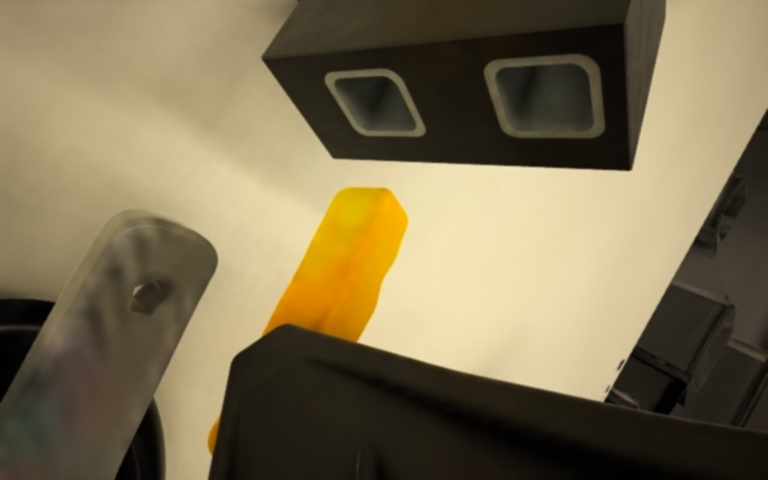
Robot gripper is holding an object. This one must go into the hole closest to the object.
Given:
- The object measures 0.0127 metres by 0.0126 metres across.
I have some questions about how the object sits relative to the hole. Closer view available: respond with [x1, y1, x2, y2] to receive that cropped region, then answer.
[140, 0, 560, 420]
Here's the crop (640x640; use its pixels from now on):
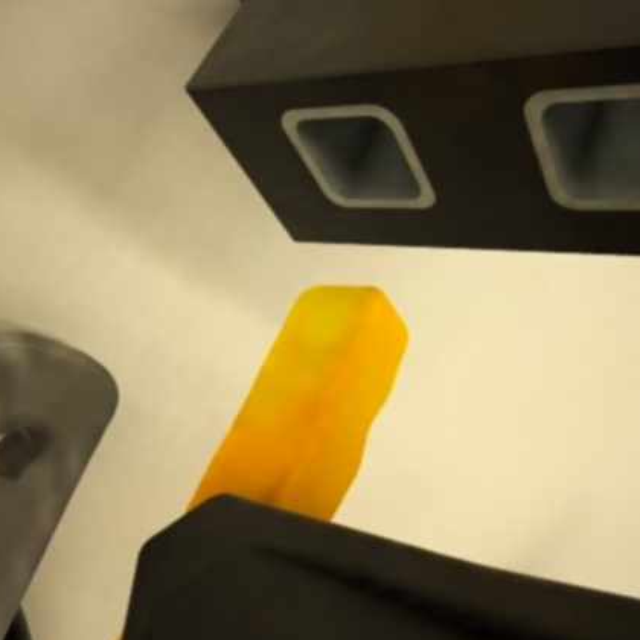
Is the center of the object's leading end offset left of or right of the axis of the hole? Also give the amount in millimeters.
Right, 9 mm
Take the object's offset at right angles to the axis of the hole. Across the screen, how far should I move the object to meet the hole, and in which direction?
9 mm to the left
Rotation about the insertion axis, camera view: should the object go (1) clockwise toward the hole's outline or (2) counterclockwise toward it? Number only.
1
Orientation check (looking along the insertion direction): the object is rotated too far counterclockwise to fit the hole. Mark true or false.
True
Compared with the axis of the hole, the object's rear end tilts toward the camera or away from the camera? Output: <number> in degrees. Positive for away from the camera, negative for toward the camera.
0
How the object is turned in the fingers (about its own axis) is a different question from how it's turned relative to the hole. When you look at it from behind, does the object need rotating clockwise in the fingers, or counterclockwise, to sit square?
counterclockwise
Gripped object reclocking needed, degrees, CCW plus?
+9°
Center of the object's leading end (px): x=364, y=302
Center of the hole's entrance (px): x=358, y=160
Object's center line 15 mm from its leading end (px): x=317, y=401
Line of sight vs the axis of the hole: 53 degrees
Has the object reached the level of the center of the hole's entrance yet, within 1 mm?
No
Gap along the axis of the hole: 20 mm
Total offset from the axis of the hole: 9 mm
